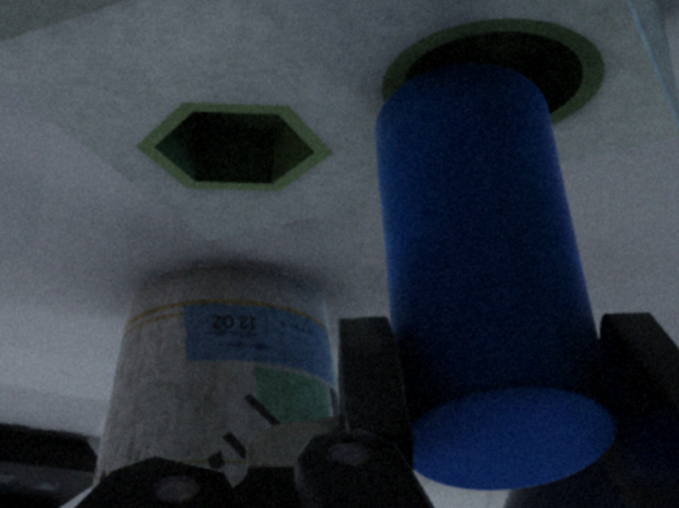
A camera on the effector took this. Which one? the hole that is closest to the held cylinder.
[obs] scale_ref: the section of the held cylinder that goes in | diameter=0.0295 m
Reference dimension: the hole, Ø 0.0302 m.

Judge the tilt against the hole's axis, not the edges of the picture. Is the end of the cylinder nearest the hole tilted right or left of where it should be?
left
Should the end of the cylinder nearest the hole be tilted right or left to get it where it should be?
right
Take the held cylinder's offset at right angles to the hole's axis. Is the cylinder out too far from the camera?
Yes
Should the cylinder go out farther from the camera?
No
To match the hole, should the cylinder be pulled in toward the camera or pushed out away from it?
Pulled in
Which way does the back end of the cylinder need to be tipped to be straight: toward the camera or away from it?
The back end needs to be tipped away from the camera.
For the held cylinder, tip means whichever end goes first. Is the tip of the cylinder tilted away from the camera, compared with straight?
Yes
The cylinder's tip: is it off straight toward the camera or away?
Away, by 13°.
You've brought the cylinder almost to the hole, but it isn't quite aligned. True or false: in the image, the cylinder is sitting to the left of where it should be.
True
